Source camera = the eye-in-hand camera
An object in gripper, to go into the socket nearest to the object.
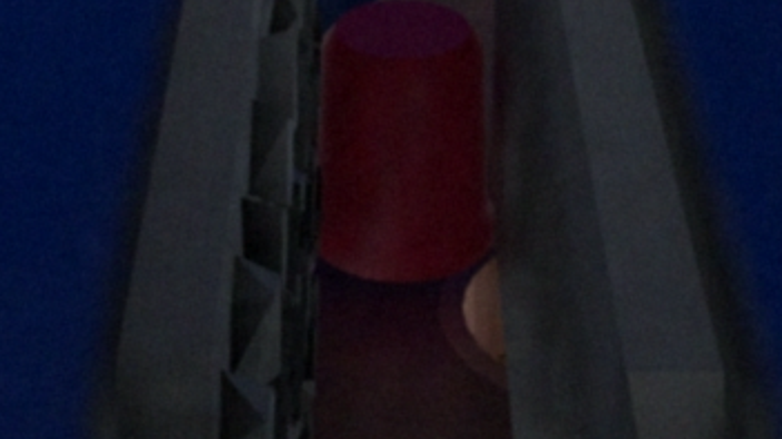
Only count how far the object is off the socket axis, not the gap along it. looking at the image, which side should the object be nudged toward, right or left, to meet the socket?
right
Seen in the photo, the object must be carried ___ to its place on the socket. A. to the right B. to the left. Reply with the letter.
A
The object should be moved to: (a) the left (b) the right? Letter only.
b
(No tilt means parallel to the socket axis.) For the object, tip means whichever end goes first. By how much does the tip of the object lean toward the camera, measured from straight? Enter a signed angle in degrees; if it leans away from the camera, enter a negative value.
4°
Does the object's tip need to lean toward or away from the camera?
It needs to lean away from the camera.
